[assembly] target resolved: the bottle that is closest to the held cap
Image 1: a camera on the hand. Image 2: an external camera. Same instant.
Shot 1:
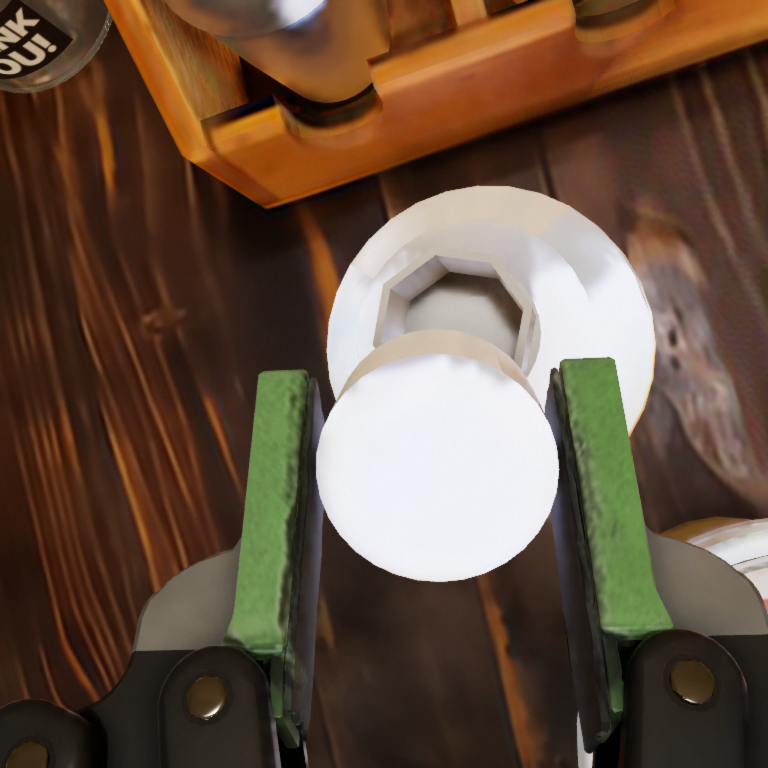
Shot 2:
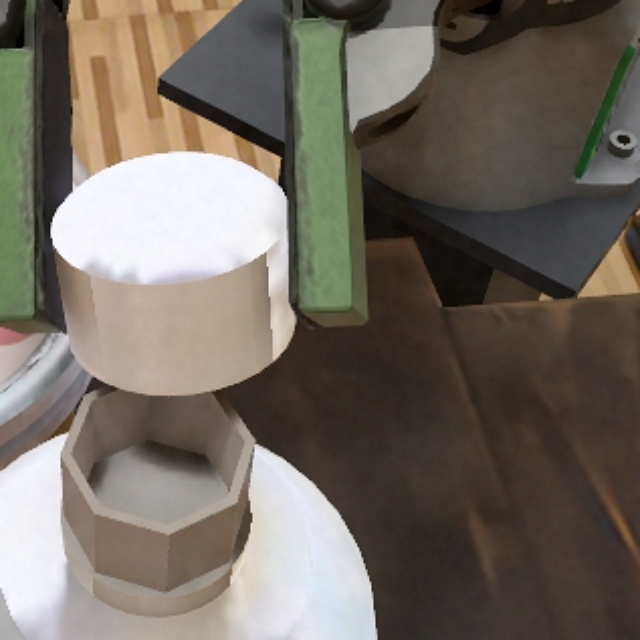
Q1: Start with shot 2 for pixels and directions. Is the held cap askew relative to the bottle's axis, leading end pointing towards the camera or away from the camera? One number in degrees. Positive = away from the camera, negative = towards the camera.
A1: -16
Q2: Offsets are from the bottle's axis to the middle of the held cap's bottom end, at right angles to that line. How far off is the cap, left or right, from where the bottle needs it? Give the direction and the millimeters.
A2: 2.4 mm right
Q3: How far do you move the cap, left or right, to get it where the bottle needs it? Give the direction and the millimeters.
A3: 2.4 mm left
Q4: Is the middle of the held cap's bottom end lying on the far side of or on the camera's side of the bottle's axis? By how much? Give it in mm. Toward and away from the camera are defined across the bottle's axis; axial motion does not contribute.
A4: 17.1 mm to the far side
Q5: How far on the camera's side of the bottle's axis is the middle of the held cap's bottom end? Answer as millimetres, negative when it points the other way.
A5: -17.1
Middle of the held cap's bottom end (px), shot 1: [436, 430]
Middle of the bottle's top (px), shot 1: [450, 326]
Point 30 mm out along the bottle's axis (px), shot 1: [416, 304]
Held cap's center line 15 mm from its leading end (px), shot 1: [436, 463]
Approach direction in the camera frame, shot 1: [0.23, 0.02, 0.97]
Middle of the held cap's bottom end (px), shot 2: [181, 324]
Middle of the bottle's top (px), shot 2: [158, 447]
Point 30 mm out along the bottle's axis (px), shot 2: [163, 316]
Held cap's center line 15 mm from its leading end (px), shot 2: [171, 237]
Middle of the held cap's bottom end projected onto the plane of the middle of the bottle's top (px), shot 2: [179, 350]
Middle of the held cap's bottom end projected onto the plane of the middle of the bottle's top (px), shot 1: [443, 429]
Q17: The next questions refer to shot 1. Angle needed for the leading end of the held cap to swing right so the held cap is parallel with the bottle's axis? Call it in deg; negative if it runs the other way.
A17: 8
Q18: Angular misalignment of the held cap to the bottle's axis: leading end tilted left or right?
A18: Left
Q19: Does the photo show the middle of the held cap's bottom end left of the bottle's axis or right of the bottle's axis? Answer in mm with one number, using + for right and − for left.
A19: -1.3
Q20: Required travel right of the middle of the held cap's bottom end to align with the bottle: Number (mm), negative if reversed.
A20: 1.3
